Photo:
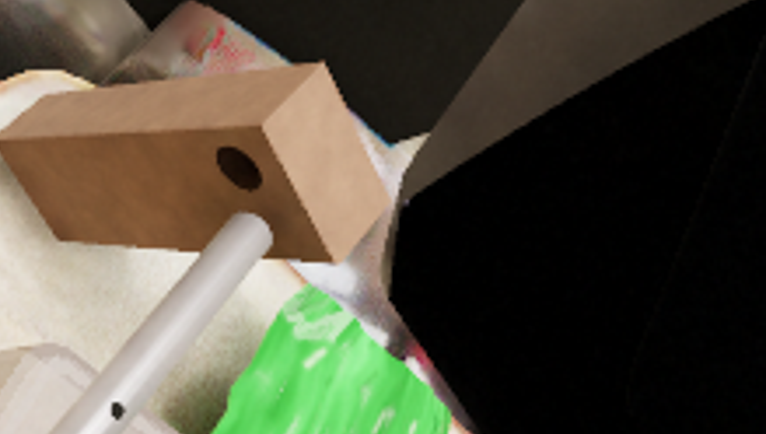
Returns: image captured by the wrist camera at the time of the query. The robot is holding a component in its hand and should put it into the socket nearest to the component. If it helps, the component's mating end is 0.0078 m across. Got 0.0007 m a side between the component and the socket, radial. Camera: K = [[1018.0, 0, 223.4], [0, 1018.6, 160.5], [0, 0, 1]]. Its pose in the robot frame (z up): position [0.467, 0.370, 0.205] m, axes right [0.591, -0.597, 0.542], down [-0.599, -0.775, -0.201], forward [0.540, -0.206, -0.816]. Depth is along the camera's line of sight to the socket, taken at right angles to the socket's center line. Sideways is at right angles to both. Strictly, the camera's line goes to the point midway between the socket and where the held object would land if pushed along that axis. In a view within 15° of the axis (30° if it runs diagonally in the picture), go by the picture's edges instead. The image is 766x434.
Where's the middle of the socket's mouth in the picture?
(238, 168)
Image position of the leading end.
(254, 226)
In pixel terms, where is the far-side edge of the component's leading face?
(244, 236)
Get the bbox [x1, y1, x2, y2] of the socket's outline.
[216, 145, 261, 191]
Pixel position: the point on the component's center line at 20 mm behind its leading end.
(185, 310)
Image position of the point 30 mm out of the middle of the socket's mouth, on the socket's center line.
(118, 293)
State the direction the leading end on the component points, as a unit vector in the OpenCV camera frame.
[0.53, -0.58, 0.61]
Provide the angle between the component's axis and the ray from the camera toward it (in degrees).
54
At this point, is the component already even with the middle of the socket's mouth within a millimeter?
No
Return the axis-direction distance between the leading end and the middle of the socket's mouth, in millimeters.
4.4
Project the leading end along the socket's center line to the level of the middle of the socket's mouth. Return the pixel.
(270, 209)
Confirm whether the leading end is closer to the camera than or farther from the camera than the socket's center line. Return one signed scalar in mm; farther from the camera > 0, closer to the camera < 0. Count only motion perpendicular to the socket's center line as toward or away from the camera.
2.5
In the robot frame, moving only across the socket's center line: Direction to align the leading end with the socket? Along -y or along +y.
+y
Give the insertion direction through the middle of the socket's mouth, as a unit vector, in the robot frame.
[1.00, 0.00, 0.00]
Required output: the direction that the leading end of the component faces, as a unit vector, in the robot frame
[1.00, 0.01, -0.09]
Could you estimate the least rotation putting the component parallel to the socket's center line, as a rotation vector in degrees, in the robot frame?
[0, -5, -1]
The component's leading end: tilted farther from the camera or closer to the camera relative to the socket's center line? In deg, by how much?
5° farther
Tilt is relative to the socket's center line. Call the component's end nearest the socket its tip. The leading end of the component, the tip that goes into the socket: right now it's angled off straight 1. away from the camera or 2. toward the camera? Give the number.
1
